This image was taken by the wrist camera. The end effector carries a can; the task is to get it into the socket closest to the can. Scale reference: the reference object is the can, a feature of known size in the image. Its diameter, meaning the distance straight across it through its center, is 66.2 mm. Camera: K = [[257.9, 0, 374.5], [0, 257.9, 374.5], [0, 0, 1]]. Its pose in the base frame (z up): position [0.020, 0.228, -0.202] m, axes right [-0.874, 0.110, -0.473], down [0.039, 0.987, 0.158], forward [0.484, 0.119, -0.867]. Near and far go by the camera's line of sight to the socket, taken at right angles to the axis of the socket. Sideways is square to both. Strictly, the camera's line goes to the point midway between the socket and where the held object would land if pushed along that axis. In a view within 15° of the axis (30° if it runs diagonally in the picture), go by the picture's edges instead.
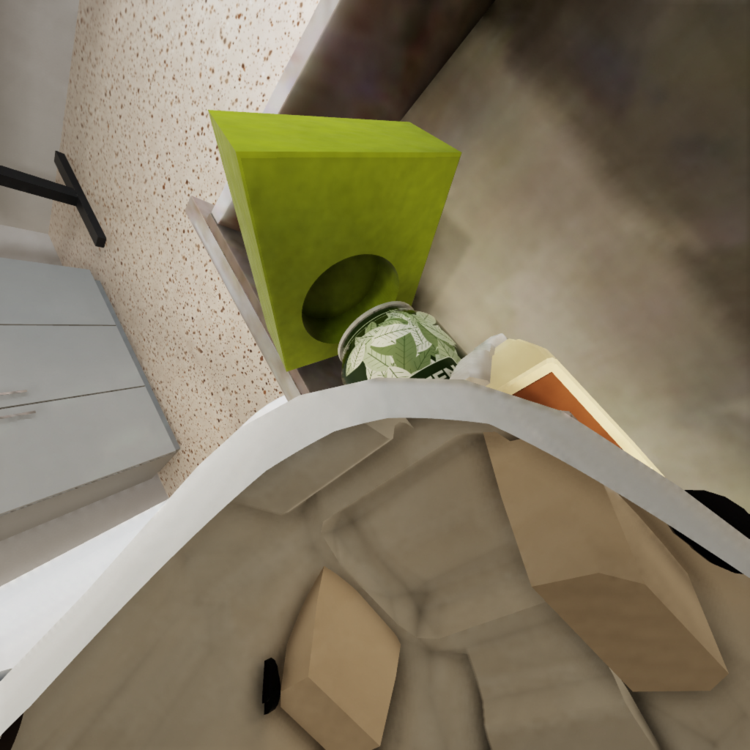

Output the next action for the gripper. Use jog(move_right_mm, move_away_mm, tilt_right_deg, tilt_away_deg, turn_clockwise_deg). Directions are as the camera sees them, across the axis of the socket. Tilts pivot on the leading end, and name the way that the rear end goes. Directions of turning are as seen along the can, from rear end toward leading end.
jog(-0.8, -4.2, 0, -1, 0)

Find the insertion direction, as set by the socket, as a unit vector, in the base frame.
[0.61, -0.74, -0.27]

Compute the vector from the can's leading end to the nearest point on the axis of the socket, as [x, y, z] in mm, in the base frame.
[-0.1, -1.5, 4.0]

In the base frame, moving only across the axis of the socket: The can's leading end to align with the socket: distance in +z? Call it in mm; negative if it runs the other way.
+4.0
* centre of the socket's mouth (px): x=353, y=305
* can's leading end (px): x=377, y=336
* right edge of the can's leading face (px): x=413, y=309
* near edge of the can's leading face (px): x=361, y=313
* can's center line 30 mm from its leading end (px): x=402, y=372
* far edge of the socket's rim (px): x=371, y=330
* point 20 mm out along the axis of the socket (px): x=368, y=325
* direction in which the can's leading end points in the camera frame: [-0.49, -0.76, 0.42]
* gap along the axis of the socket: 27.5 mm
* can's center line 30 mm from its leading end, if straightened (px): x=402, y=372
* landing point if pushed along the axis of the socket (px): x=357, y=308
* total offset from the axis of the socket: 4.3 mm
